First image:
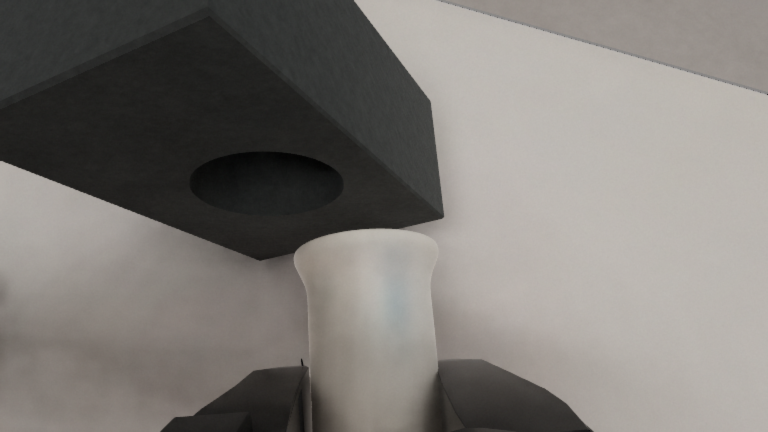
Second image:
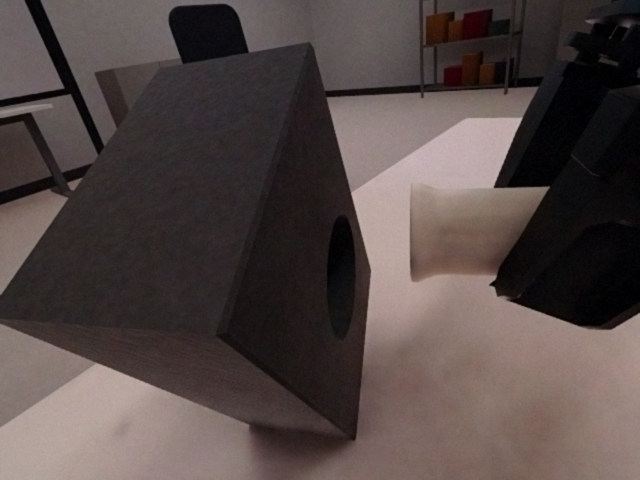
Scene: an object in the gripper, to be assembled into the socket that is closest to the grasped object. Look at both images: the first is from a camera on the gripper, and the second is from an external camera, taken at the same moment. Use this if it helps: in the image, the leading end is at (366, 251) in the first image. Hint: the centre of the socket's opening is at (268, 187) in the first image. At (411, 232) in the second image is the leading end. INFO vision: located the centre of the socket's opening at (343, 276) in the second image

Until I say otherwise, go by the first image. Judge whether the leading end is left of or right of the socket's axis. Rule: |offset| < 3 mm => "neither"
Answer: right
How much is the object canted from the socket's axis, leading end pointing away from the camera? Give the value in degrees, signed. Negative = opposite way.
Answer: -1
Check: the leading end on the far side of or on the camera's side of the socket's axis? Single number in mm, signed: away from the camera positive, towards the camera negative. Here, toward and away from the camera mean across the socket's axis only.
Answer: -3.9
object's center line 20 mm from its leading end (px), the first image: (373, 349)
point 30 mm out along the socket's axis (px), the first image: (268, 323)
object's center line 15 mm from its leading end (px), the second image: (465, 232)
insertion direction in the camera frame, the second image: [-0.96, 0.01, 0.29]
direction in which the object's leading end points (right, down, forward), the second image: [-0.96, -0.01, 0.27]
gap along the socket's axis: 16.8 mm
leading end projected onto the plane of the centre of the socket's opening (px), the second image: (355, 233)
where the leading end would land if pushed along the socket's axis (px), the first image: (361, 177)
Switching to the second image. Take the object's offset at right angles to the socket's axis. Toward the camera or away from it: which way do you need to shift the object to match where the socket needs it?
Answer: Toward
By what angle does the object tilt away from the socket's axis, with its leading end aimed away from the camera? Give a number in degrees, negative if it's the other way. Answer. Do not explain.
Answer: -1
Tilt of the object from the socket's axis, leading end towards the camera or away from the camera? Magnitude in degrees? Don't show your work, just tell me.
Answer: 1 degree towards
